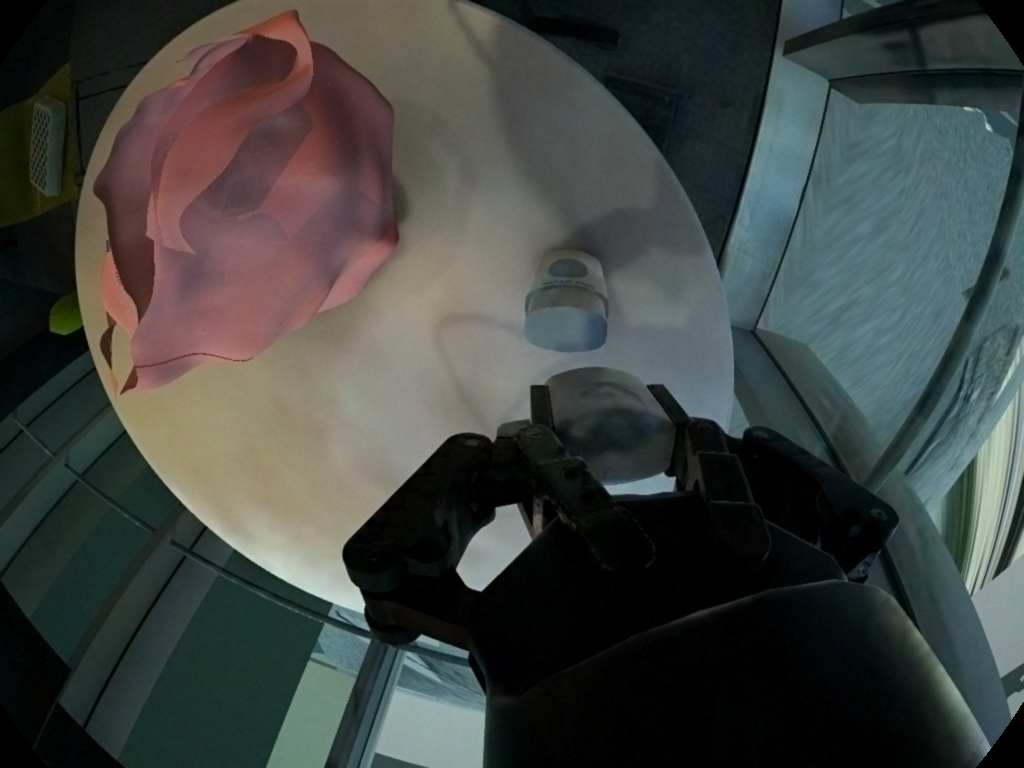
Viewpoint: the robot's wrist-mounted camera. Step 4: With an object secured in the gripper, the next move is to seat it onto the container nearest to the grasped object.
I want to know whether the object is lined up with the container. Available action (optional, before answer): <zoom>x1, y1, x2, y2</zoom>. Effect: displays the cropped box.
<zoom>450, 250, 730, 530</zoom>
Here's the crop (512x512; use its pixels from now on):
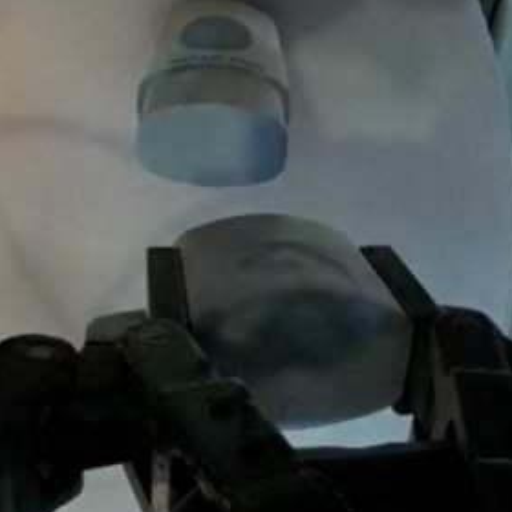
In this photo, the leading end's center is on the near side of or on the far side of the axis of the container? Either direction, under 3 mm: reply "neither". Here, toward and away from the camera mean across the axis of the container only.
Far side
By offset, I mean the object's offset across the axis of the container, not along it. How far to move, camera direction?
15.4 mm toward the camera.
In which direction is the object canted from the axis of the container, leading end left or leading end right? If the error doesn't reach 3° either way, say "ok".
Left
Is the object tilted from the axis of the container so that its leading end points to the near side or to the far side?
Far side
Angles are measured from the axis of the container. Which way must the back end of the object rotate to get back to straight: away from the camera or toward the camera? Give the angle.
Away from the camera, 12°
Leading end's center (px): (264, 272)
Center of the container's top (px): (211, 146)
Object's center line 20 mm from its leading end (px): (278, 309)
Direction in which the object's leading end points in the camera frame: [0.03, -0.36, 0.93]
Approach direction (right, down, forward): [0.14, -0.54, 0.83]
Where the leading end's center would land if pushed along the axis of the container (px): (261, 197)
